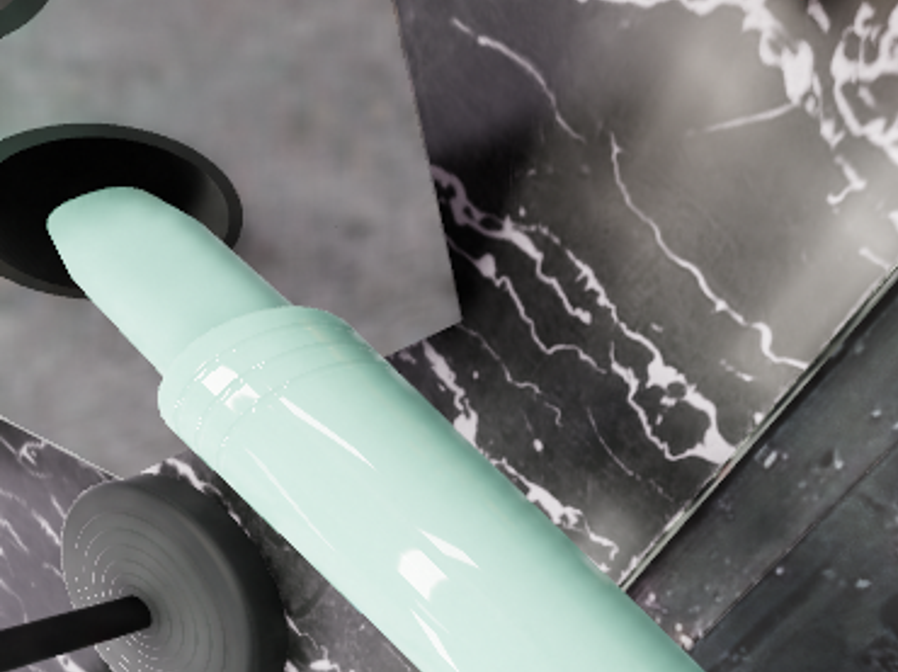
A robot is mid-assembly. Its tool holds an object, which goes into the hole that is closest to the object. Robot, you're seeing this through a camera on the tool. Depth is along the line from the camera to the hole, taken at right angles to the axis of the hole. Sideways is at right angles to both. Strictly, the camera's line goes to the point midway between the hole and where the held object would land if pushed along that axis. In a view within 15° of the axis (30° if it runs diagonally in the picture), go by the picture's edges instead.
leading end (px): [110, 223]
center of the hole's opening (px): [117, 221]
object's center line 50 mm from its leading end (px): [327, 433]
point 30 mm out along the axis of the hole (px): [227, 349]
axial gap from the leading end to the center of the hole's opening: 6 mm
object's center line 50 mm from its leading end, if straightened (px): [304, 447]
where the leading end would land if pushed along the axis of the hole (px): [86, 194]
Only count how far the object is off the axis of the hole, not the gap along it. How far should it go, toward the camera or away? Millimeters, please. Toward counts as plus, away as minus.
-7 mm
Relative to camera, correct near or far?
Far
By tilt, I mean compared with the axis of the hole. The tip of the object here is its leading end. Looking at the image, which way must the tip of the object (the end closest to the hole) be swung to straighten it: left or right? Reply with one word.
right
